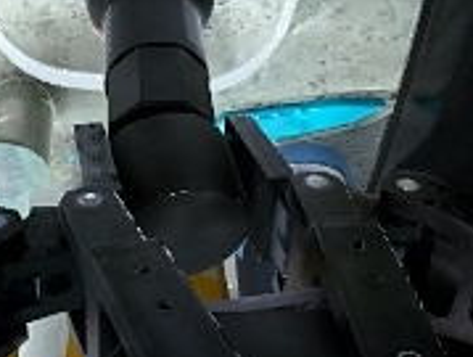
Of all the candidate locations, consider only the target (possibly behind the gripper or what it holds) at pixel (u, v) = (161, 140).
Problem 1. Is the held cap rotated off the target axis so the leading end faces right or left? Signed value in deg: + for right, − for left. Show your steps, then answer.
Leading end at (163, 163)
20 mm back along its center line: (177, 221)
If it were straight, that would be at (166, 224)
The difference has a component of 11.1 px right
At about 4.27 px/mm, that's 11.1 / 4.27 = 2.6 mm
Its tail end leans asin(2.6 / 20) = 7° that way, so its leading end points left
Final answer: -7
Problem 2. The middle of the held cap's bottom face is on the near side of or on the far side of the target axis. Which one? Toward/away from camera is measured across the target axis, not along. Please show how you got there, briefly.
Leading end at (163, 163), target at (161, 140)
Gap along the axis ≈ 3.3 mm
Pushed straight on, it lands at (162, 153)
Its miss has a component of 13.3 px to the far side
Scale that way ≈ 2.73 px/mm
Offset = 13.3 / 2.73 = 4.9 mm
Final answer: far side
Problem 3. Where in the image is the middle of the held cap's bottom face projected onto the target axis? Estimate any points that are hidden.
(162, 149)
